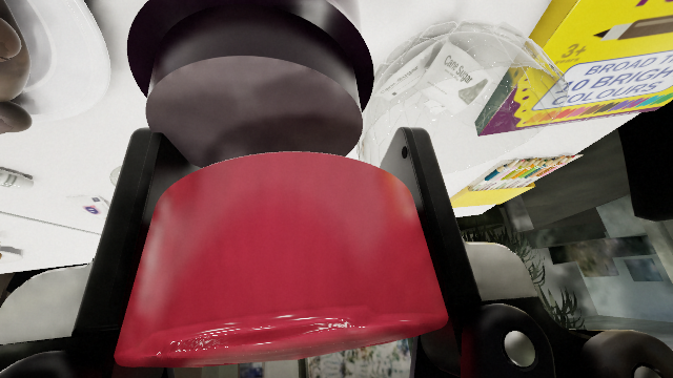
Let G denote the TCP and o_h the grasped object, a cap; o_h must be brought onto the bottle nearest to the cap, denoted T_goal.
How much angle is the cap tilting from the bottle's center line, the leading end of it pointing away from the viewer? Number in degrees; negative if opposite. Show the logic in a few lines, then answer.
If it were straight, the cap would be seen about 76° from end-on
It's seen about 65° from end-on
Its tail end leans 76 - 65 = 11° toward the viewer, so its leading end points away from the viewer
So: 11

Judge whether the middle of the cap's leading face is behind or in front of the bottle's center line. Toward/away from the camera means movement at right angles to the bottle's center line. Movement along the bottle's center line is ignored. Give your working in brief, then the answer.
Leading end at (294, 229), bottle at (265, 138)
Gap along the axis ≈ 18.9 mm
Pushed straight on, it lands at (290, 150)
Its miss has a component of 12.4 px away from the viewer
Scale that way ≈ 2.37 px/mm
Offset = 12.4 / 2.37 = 5.2 mm
So: Behind

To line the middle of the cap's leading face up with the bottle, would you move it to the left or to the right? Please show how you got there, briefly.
Leading end at (294, 229), bottle at (265, 138)
Gap along the axis ≈ 18.9 mm
Pushed straight on, it lands at (290, 150)
Its miss has a component of 25.2 px to the right
Scale that way ≈ 4.55 px/mm
Offset = 25.2 / 4.55 = 5.5 mm
So: Left

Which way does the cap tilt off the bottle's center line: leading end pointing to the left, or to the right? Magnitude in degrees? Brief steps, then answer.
Leading end at (294, 229)
20 mm back along its center line: (297, 337)
If it were straight, that would be at (299, 336)
The difference has a component of 3.2 px to the left
At about 5.8 px/mm, that's 3.2 / 5.8 = 0.6 mm
Its tail end leans asin(0.6 / 20) = 2° that way, so its leading end points to the right
So: Right, 2°

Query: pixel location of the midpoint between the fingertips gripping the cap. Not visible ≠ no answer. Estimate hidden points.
(292, 140)

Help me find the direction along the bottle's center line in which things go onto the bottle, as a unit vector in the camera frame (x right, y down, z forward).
[-0.11, -0.92, 0.37]

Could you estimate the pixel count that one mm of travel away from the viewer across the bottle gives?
2.6

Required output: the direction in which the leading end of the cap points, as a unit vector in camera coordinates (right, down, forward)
[-0.11, -0.83, 0.54]

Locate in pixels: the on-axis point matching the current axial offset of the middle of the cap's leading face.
(265, 224)
